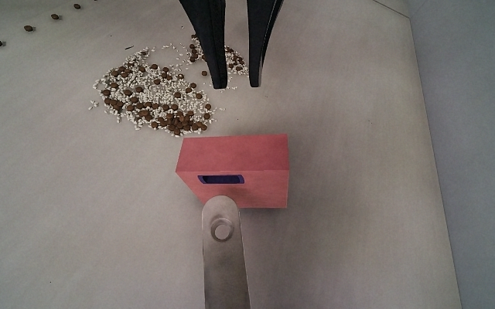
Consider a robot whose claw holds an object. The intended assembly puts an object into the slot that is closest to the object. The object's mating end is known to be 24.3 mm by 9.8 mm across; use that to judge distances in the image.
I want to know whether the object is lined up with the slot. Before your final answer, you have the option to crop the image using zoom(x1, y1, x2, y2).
zoom(110, 99, 320, 309)
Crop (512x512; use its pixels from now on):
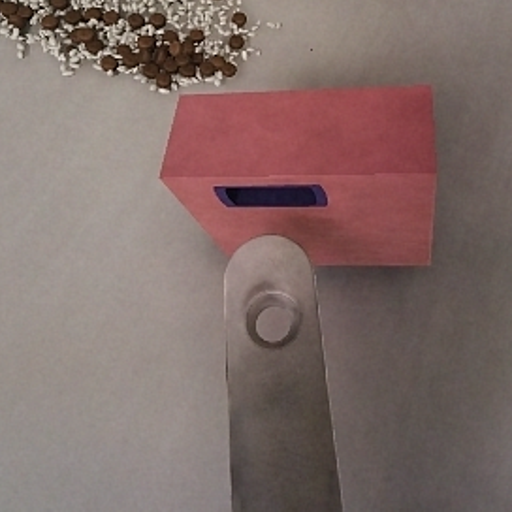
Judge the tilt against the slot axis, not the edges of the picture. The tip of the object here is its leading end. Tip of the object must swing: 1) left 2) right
2
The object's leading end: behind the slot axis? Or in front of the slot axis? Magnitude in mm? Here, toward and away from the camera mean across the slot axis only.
0 mm
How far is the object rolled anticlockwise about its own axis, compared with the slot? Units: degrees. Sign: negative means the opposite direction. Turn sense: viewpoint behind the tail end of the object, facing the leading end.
-11
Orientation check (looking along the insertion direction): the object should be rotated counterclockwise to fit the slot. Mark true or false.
True
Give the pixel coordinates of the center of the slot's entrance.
(271, 196)
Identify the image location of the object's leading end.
(266, 238)
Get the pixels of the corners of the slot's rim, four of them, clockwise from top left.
(222, 188), (312, 187), (318, 204), (233, 205)
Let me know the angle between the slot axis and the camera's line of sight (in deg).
65°
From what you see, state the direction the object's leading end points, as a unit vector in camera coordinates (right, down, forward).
[-0.14, -0.84, 0.52]
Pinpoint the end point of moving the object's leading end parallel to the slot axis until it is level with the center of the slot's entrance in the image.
(271, 196)
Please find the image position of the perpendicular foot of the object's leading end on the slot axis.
(266, 238)
